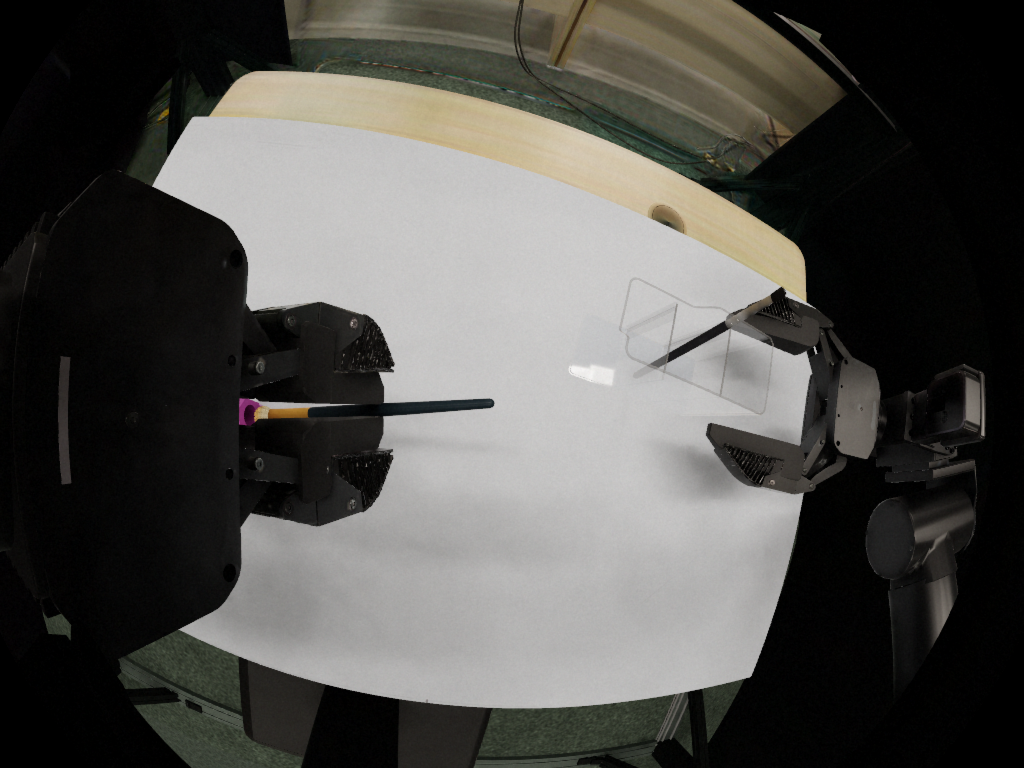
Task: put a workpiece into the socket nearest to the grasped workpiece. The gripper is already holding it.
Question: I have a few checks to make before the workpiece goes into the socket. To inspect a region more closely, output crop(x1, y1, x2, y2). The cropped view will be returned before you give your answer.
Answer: crop(230, 360, 330, 460)
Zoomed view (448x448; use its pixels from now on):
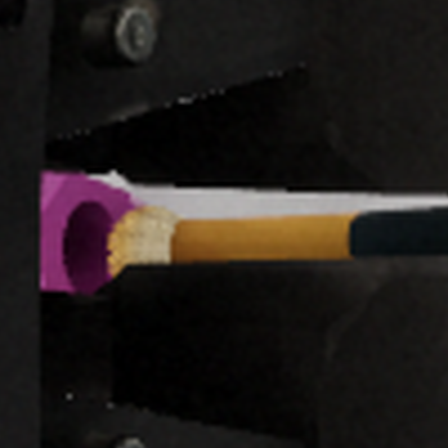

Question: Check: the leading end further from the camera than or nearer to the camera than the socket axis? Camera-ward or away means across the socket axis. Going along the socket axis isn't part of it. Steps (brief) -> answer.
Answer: Leading end at (118, 250), socket at (90, 249)
Gap along the axis ≈ 2.3 mm
Pushed straight in, it lands at (108, 251)
Its miss has a component of 18.1 px further from the camera
Scale that way ≈ 5.04 px/mm
Offset = 18.1 / 5.04 = 3.6 mm
So: Further

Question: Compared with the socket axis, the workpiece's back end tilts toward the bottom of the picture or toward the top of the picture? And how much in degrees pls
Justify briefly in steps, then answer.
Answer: Leading end at (118, 250)
50 mm back along its center line: (357, 239)
If it were straight, that would be at (355, 238)
The difference has a component of 1.2 px toward the bottom of the picture
At about 7.81 px/mm, that's 1.2 / 7.81 = 0.2 mm
Its back end leans asin(0.2 / 50) = 0° that way
So: 0°
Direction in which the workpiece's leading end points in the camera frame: [-0.97, 0.07, 0.22]
